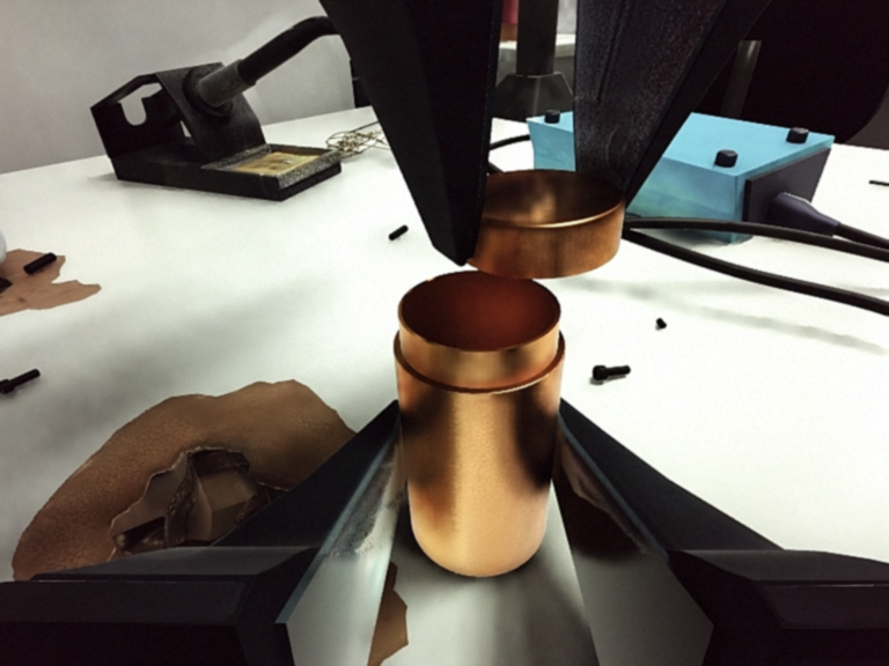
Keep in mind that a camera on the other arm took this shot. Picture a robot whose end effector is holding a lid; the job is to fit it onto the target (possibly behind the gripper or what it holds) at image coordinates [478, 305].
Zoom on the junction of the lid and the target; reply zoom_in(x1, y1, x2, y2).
zoom_in(260, 130, 670, 540)
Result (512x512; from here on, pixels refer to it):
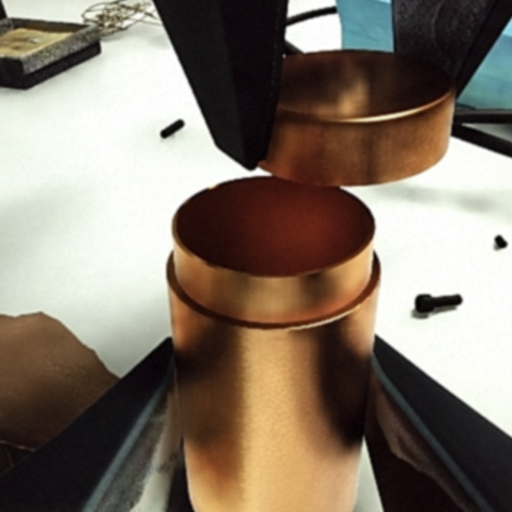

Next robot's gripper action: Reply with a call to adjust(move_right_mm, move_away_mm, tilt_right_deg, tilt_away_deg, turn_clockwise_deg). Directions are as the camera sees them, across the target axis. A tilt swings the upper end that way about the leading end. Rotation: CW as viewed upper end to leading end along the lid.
adjust(-10.4, -16.1, 1, 1, 0)

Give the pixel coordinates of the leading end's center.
[342, 140]

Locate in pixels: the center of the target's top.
[272, 219]

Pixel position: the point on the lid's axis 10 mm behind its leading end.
[344, 80]

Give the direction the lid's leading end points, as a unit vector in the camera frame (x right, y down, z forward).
[0.06, 0.83, 0.55]

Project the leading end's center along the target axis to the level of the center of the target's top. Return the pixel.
[339, 174]

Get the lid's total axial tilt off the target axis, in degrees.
1.5
